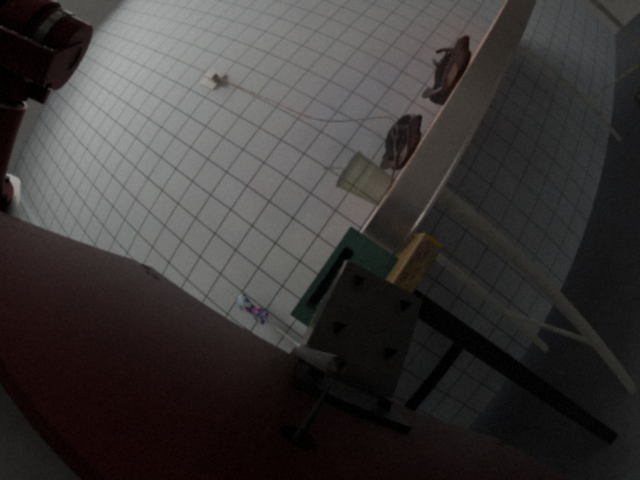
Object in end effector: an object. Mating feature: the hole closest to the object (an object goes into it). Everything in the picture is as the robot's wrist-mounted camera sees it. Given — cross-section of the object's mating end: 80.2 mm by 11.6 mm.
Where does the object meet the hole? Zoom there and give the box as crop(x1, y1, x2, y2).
crop(270, 230, 400, 360)
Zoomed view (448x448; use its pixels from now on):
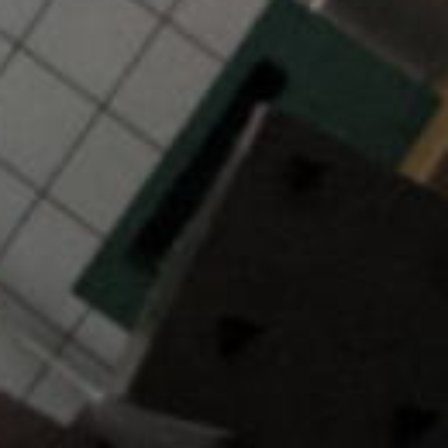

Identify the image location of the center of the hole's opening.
[206, 169]

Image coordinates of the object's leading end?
[214, 219]

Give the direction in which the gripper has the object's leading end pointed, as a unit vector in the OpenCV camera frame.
[0.15, -0.14, 0.98]

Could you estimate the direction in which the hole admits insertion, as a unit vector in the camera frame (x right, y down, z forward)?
[0.08, 0.05, 1.00]

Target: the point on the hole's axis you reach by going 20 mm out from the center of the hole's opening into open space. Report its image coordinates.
[202, 174]

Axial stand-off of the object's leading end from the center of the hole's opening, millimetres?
Hard to tell from nearly end-on: about 25 to 59 mm. A side view would settle it.

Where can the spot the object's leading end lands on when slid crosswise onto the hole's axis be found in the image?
[200, 179]

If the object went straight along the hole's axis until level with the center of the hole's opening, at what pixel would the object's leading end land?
[219, 204]

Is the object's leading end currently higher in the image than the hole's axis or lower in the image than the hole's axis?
lower

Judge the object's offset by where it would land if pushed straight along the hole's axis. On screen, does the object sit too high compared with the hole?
No

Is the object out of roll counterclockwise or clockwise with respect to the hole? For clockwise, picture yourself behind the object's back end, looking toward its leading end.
counterclockwise

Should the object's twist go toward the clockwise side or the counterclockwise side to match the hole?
clockwise

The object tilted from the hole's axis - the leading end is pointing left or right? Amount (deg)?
Hard to tell from this view: probably between 20 deg left and 13 deg right. I'd look again from closer, or from another side.

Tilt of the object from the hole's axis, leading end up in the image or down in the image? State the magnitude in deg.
Hard to tell from this view: probably between 38 deg up and 5 deg up. A closer look or another angle would help.
